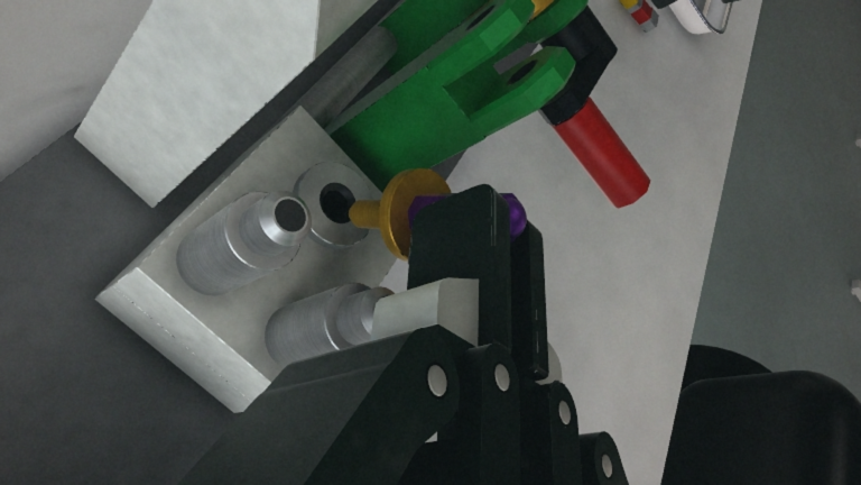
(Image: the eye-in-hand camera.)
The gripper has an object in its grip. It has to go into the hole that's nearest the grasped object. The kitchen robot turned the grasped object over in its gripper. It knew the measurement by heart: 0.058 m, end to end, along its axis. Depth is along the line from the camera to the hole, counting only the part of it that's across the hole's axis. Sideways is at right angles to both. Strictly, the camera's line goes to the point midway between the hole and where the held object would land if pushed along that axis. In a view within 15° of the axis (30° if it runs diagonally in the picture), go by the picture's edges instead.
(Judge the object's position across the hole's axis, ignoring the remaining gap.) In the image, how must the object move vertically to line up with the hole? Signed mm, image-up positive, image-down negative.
+4.9 mm
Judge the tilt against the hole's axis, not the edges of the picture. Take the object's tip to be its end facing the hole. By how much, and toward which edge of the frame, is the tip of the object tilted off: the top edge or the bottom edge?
17.5° toward the top edge
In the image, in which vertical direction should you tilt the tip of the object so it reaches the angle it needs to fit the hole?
Down
